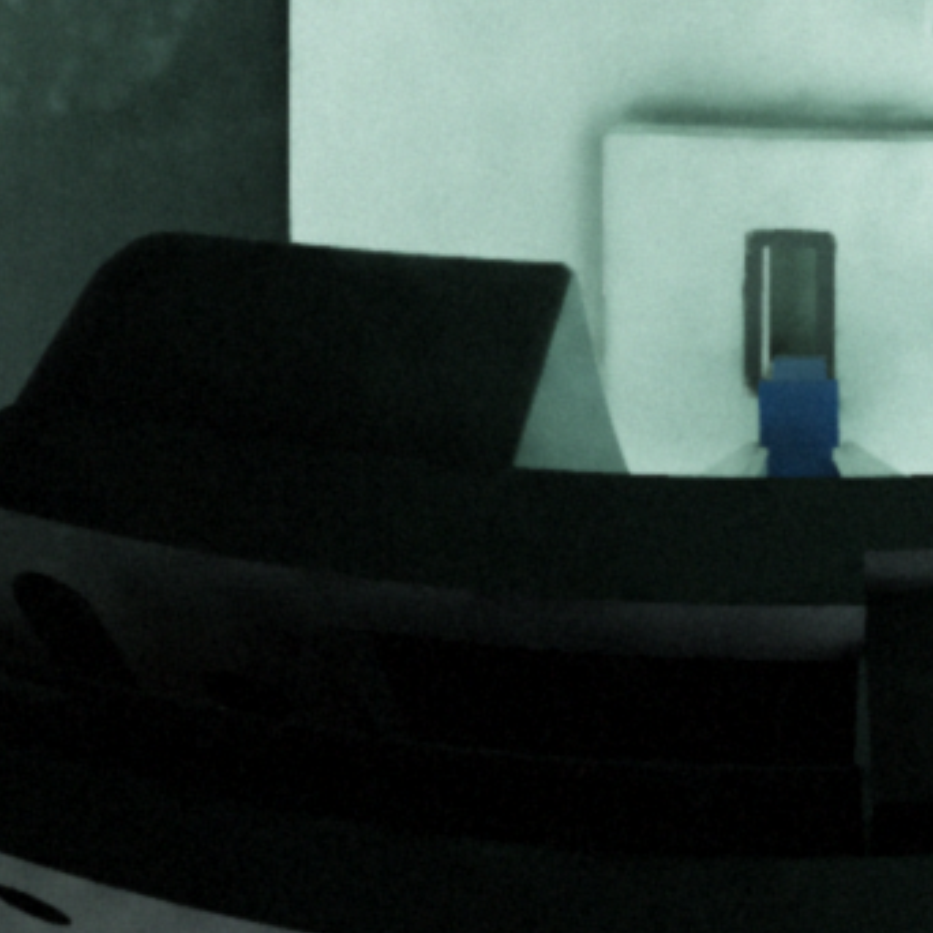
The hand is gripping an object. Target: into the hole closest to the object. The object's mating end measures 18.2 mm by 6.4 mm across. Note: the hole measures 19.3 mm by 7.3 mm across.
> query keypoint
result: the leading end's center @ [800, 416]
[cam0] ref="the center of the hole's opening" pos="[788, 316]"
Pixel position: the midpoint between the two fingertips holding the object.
[796, 469]
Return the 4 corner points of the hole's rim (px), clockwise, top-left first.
[761, 246], [817, 247], [815, 384], [760, 382]
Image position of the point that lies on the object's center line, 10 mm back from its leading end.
[800, 453]
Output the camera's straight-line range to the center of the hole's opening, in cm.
18.5 cm
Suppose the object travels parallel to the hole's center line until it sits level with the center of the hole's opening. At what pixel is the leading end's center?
[805, 396]
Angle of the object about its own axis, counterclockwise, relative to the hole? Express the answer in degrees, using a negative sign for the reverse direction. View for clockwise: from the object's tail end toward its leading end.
+1
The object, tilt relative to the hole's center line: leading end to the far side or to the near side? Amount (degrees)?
Near side, 6°
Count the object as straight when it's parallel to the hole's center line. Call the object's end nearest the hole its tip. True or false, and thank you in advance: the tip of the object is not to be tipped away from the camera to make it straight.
False
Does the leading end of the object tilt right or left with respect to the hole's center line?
Left
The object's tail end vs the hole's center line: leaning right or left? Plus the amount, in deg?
Right, 7°
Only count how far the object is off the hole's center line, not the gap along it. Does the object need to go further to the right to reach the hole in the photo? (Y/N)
N
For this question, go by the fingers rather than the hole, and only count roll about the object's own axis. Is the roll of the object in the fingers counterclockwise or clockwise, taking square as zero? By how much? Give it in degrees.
Counterclockwise, 1°
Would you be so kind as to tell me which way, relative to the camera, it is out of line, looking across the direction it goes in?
Away from the camera
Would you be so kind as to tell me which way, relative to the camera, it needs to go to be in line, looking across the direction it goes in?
Toward the camera
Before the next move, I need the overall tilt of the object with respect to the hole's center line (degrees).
9°
